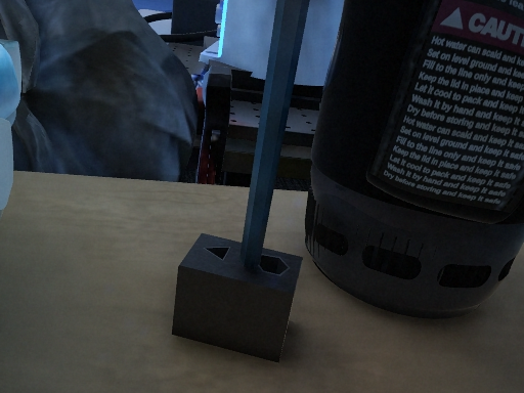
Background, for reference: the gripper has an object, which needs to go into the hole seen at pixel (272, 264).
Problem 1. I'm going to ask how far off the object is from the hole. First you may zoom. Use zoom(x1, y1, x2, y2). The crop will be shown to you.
zoom(180, 180, 320, 320)
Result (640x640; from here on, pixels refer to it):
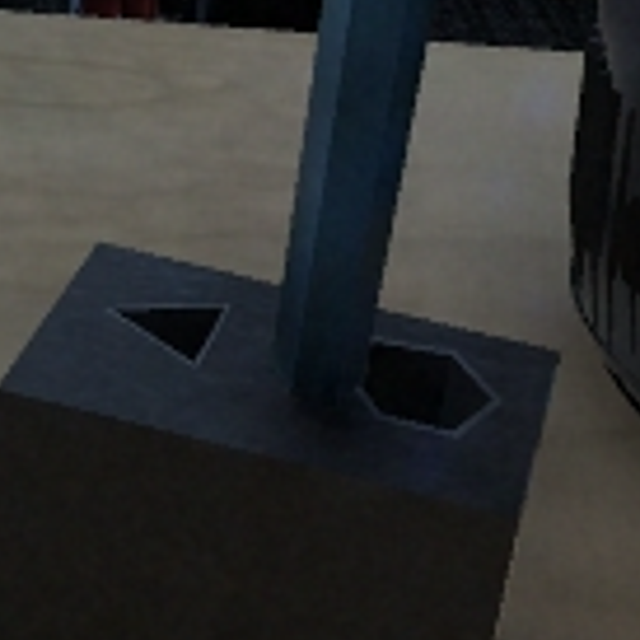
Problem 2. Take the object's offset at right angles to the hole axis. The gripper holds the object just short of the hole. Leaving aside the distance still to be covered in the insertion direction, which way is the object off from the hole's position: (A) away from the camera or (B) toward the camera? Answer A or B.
B
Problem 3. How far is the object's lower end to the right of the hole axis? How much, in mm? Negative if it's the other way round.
-7.8
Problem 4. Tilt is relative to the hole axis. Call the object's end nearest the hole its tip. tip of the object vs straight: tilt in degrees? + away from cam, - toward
+13°
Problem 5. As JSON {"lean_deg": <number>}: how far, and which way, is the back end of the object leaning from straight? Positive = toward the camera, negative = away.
{"lean_deg": 13}
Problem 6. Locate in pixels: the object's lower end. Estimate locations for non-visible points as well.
(316, 375)
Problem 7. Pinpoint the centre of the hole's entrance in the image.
(419, 384)
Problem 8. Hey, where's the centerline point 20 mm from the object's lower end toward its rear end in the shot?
(350, 171)
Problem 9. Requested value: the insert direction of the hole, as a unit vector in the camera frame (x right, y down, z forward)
[-0.15, 0.90, 0.41]
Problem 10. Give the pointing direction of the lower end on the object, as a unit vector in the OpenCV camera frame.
[-0.13, 0.78, 0.61]
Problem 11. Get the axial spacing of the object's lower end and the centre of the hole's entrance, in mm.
1.0
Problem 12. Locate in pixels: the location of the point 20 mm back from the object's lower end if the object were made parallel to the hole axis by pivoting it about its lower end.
(356, 135)
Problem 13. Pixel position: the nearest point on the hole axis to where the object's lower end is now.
(421, 373)
